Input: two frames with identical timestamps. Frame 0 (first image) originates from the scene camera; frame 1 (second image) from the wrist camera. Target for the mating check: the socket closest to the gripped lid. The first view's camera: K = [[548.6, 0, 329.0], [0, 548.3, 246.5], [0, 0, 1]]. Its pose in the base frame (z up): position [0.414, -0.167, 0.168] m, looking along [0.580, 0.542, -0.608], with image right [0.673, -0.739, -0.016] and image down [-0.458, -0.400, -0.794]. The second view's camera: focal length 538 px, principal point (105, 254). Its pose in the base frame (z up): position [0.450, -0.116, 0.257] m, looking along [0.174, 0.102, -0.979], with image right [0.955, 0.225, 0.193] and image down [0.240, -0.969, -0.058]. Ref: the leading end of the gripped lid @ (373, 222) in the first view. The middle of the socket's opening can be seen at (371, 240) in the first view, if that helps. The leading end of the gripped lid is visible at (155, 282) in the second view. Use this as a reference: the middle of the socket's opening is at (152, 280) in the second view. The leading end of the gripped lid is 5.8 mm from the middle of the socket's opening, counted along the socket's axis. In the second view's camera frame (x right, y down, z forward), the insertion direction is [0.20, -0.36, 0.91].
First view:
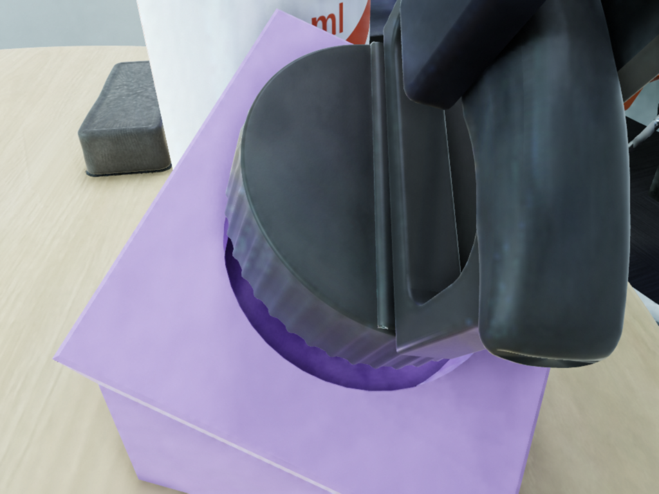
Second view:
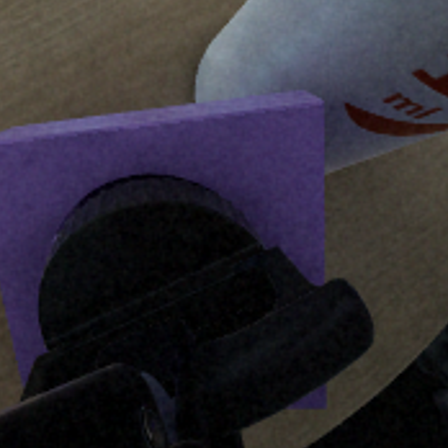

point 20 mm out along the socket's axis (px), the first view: (395, 205)
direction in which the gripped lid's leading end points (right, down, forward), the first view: [-0.30, 0.42, 0.86]
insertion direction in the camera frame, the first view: [-0.17, 0.35, 0.92]
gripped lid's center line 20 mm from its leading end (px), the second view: (158, 316)
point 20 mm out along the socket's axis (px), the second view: (144, 307)
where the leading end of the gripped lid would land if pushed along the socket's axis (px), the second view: (157, 274)
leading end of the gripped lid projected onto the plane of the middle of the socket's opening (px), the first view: (367, 231)

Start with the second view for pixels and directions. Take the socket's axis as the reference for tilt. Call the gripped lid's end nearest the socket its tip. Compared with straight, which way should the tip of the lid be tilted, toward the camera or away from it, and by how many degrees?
Away from the camera, 2.1°

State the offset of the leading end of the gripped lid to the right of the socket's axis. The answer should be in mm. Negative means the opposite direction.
+1.0

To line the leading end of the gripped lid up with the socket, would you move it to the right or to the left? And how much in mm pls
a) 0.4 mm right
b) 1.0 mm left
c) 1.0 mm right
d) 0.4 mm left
b

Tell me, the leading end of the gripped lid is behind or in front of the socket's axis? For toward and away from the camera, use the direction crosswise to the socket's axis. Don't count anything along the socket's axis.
in front

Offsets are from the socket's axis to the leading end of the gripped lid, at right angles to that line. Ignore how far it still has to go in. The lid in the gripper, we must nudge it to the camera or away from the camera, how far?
Away from the camera, 2.3 mm.
